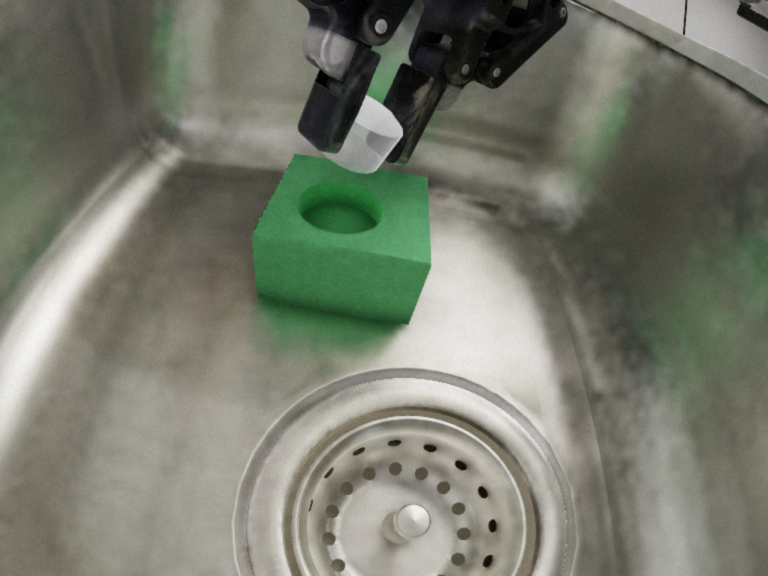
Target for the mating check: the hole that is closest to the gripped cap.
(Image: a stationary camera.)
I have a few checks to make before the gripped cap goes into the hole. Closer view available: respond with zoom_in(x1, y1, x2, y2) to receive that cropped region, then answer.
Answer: zoom_in(240, 70, 420, 250)
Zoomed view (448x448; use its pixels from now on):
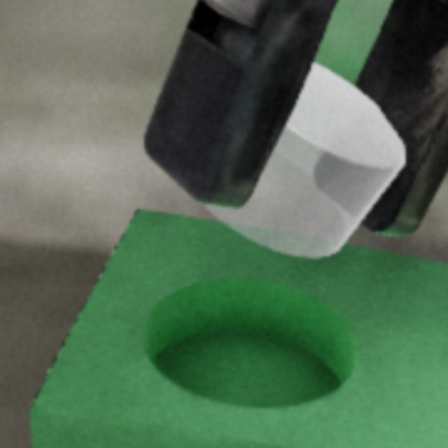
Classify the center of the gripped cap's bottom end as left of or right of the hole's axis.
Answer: Left
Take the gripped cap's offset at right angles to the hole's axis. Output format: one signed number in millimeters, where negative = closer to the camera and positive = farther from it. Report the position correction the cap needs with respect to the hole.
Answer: -13.4
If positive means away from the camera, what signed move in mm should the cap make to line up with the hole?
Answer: -13.4 mm
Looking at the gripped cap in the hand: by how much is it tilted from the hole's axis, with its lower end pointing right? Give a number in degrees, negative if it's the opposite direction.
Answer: -21.9
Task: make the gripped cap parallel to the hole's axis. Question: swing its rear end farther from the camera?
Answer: Yes
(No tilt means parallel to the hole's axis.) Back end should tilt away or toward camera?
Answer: away
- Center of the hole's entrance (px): (250, 337)
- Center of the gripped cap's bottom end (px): (264, 192)
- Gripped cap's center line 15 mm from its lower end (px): (314, 117)
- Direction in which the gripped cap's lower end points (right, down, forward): [-0.54, 0.53, 0.65]
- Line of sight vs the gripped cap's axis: 62.5 deg
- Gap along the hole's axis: 18.6 mm
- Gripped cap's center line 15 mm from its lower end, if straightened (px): (277, 103)
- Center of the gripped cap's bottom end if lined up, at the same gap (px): (265, 234)
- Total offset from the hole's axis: 13.5 mm
